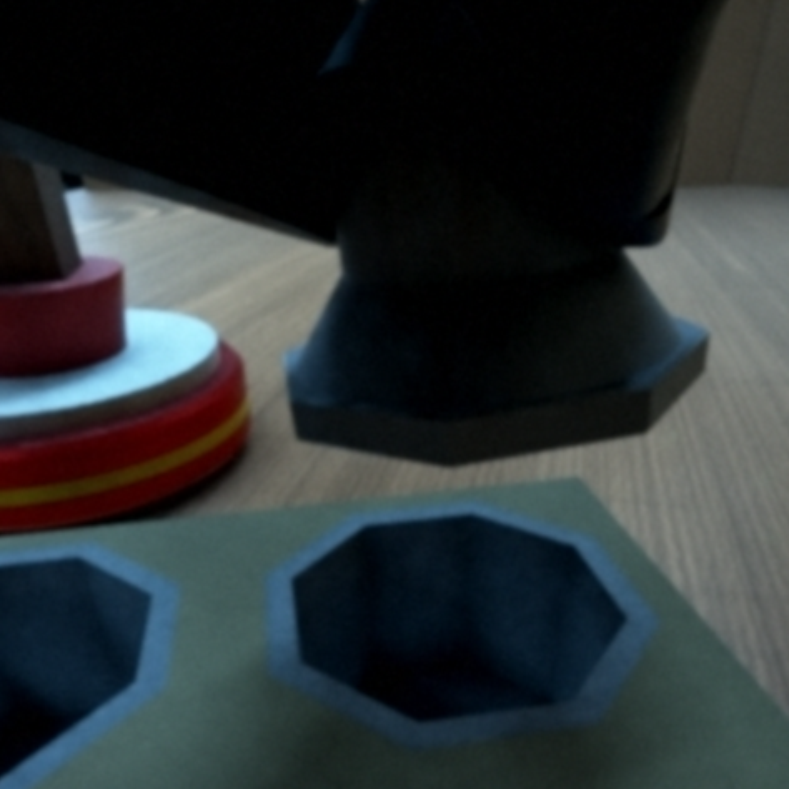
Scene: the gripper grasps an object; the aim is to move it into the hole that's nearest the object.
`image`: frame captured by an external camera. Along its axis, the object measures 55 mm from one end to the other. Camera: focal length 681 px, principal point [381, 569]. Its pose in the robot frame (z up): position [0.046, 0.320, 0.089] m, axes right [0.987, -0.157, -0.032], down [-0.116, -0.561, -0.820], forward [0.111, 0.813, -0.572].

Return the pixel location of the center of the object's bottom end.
[480, 383]
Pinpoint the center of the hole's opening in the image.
[450, 597]
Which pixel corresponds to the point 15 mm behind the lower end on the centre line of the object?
[474, 211]
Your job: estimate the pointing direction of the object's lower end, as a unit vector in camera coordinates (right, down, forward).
[0.12, 0.84, 0.53]
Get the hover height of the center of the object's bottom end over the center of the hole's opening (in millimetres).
26.8
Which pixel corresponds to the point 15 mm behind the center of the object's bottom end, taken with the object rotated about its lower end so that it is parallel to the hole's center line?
[490, 210]
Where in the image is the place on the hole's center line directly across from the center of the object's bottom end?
[458, 381]
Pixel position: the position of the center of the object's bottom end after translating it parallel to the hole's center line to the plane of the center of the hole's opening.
[469, 601]
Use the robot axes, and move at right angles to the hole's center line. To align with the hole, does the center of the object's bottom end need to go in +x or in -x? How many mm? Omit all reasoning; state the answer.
2.0 mm -x
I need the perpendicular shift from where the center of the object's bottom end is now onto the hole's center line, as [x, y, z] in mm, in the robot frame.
[-2.0, 1.2, 0.0]
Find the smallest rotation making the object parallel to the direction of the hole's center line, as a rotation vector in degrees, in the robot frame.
[3, 4, 0]
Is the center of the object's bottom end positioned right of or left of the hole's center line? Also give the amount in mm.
2.2 mm right
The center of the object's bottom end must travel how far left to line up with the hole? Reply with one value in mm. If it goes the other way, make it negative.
+2.2
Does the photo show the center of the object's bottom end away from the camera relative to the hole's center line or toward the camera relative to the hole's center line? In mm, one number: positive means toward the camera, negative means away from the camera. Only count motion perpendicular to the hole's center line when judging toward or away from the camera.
+0.6
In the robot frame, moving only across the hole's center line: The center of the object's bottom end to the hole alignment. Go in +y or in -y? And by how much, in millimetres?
1.2 mm +y
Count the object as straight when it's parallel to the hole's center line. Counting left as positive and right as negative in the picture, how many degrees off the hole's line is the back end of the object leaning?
5°
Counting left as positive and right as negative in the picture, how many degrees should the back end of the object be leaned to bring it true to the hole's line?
-5°
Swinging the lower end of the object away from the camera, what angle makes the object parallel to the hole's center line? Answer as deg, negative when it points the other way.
+2
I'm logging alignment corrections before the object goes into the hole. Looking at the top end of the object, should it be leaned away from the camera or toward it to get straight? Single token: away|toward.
toward
